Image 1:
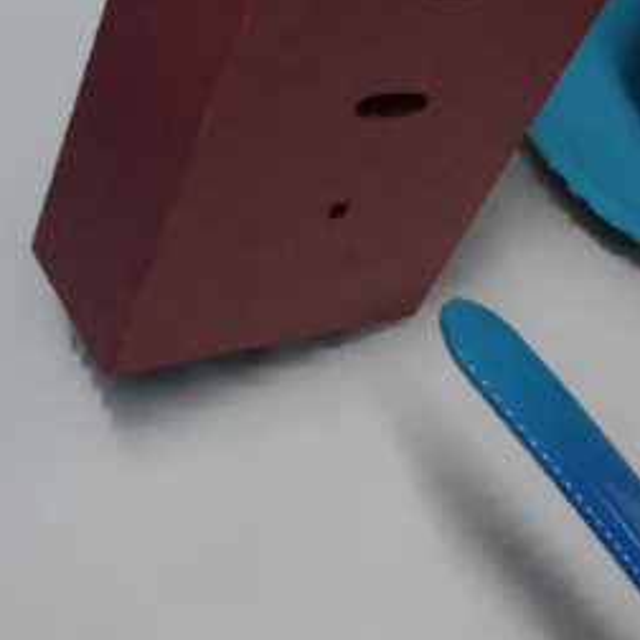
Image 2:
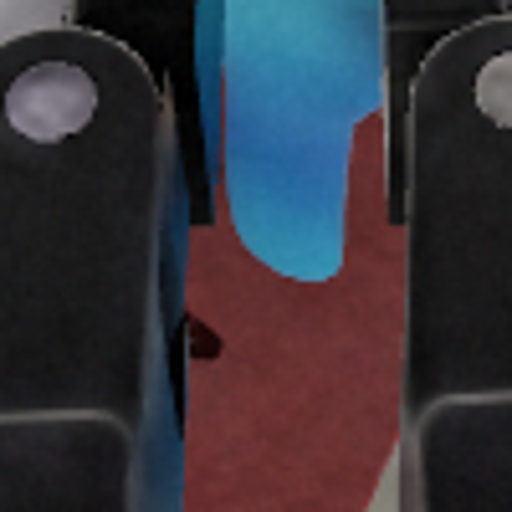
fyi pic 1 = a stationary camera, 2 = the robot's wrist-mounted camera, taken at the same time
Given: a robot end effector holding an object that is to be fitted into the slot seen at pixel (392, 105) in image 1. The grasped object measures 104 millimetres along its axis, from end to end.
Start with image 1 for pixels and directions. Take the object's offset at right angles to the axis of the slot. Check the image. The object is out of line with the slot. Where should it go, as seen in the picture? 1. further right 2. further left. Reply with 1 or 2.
1
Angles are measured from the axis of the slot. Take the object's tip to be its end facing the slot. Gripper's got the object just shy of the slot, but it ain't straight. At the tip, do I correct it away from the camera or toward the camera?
Away
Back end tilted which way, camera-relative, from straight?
Away from the camera.
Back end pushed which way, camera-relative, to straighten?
Toward the camera.
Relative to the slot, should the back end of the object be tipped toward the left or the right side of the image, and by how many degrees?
Toward the left side, 3.2 degrees
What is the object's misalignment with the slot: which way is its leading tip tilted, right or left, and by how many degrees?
Left, 3.2 degrees
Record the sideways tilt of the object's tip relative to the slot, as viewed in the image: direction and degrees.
Left, 3.2°
